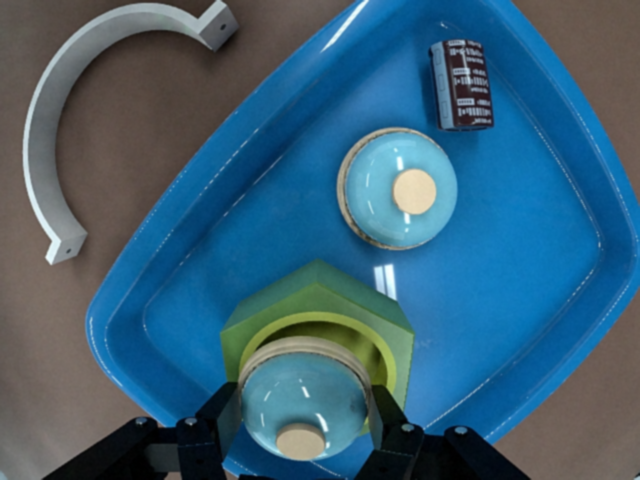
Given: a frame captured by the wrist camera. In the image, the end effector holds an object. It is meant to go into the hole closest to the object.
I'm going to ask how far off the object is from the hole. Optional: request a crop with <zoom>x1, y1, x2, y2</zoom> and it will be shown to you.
<zoom>170, 200, 450, 480</zoom>
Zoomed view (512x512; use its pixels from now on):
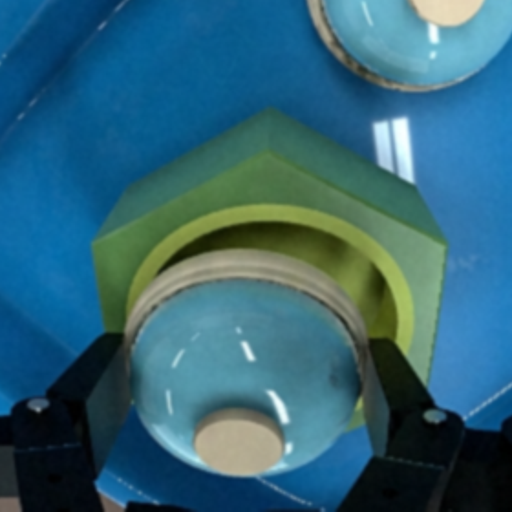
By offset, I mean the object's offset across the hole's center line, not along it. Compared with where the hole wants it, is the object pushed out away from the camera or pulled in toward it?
Pushed out
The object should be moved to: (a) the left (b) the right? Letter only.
b
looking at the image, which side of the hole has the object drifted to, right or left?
left
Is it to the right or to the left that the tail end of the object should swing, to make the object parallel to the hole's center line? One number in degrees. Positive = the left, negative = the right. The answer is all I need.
-0.1
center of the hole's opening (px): (269, 334)
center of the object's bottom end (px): (246, 349)
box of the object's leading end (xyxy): [129, 246, 366, 431]
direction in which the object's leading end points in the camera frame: [0.01, -0.19, 0.98]
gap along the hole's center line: 1.9 mm
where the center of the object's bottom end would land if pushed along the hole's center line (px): (247, 345)
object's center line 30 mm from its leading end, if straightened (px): (240, 423)
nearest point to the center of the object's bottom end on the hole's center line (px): (269, 338)
